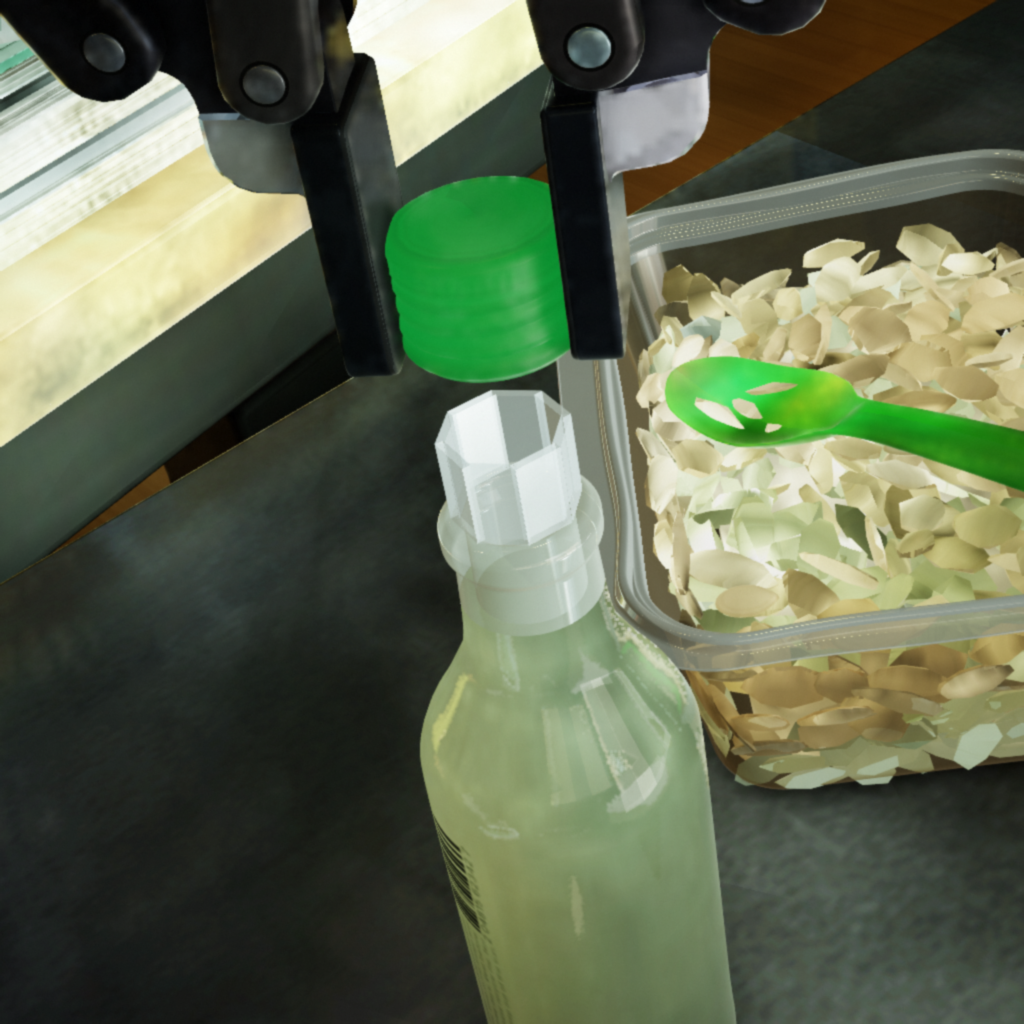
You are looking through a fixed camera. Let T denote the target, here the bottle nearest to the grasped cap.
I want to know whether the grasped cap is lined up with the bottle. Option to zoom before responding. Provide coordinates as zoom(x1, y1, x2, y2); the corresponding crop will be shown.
zoom(200, 100, 810, 710)
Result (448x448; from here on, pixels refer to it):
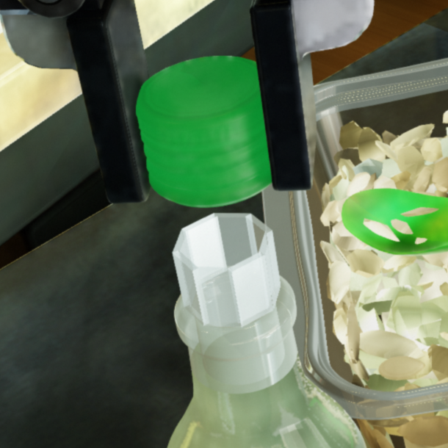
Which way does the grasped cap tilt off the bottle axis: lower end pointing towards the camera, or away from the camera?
towards
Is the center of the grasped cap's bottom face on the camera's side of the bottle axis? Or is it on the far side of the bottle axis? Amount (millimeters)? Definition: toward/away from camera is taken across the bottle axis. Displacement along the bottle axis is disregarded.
10.1 mm to the camera's side
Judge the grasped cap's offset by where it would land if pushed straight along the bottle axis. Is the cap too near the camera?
Yes
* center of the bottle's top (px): [222, 241]
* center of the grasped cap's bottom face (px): [218, 173]
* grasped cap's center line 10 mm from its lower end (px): [209, 125]
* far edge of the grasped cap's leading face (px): [212, 139]
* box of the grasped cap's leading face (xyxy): [151, 137, 286, 211]
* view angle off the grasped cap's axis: 59 deg
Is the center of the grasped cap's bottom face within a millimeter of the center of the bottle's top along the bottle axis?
no
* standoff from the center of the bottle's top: 22.8 mm
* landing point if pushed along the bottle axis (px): [236, 270]
